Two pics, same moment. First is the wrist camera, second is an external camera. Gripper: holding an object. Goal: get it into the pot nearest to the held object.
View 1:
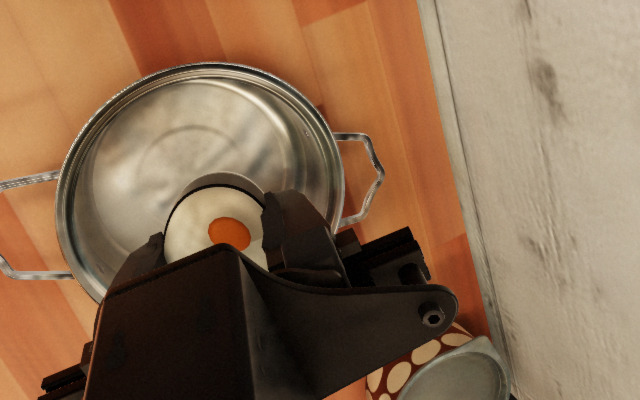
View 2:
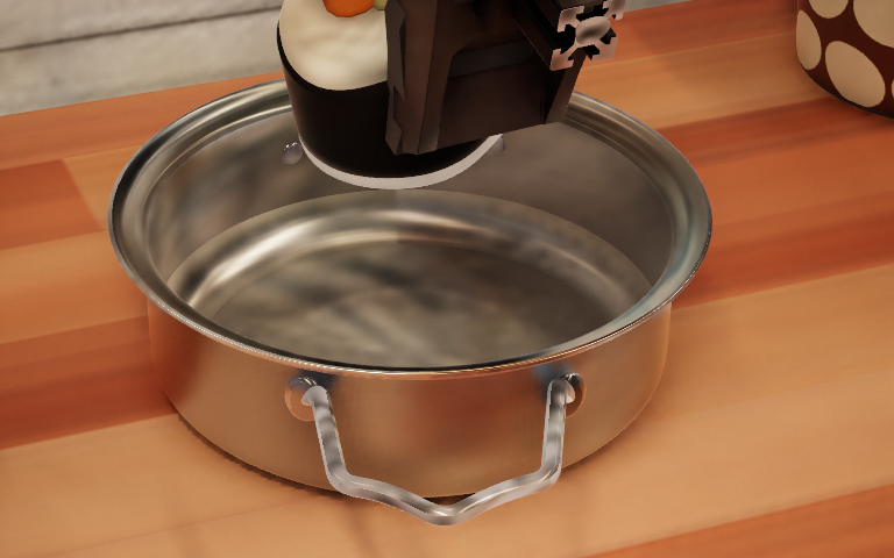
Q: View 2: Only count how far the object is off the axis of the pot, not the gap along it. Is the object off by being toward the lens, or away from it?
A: Away from the lens, 1 mm.

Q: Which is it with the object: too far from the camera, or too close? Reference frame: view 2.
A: Too far from the camera, 1 mm.

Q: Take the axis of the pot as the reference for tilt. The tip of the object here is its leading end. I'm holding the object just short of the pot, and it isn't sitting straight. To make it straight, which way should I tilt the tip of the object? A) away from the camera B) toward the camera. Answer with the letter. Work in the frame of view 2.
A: B

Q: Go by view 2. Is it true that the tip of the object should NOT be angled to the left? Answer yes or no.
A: no
